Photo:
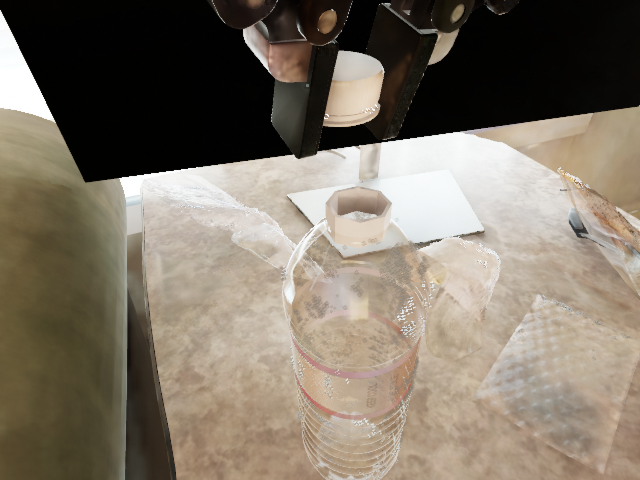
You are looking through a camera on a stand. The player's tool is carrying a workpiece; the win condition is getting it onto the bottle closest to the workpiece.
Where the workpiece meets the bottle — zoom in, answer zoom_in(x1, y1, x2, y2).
zoom_in(210, 0, 490, 280)
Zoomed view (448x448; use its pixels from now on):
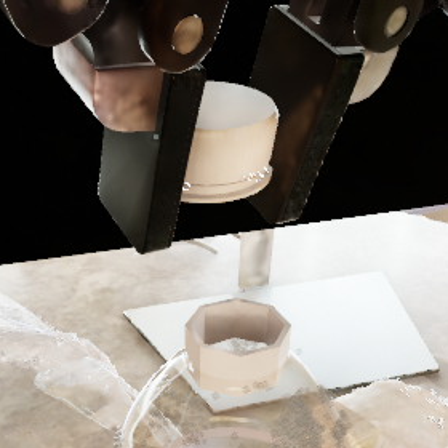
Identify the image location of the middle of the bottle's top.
[238, 324]
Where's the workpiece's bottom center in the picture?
[201, 171]
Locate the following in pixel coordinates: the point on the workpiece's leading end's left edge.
[130, 167]
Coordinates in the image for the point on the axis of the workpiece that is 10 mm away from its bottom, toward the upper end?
[203, 123]
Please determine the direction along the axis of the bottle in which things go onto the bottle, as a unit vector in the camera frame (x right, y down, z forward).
[0.02, 0.78, 0.62]
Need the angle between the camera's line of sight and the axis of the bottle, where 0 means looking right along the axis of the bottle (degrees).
57 degrees
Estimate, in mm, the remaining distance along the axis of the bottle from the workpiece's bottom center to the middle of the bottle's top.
32.5 mm
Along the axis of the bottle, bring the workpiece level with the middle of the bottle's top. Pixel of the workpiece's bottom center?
[200, 301]
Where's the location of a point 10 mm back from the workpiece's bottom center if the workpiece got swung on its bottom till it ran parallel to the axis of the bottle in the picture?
[201, 122]
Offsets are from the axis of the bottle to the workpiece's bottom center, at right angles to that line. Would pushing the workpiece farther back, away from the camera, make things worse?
Yes
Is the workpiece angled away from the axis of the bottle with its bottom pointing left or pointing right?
left
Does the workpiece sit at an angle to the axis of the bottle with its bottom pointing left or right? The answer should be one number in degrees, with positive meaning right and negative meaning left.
-3
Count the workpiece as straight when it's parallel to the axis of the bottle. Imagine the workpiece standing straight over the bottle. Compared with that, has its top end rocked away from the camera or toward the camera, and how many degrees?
Toward the camera, 5 degrees.
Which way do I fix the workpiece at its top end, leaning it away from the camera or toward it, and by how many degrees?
Away from the camera, 5°
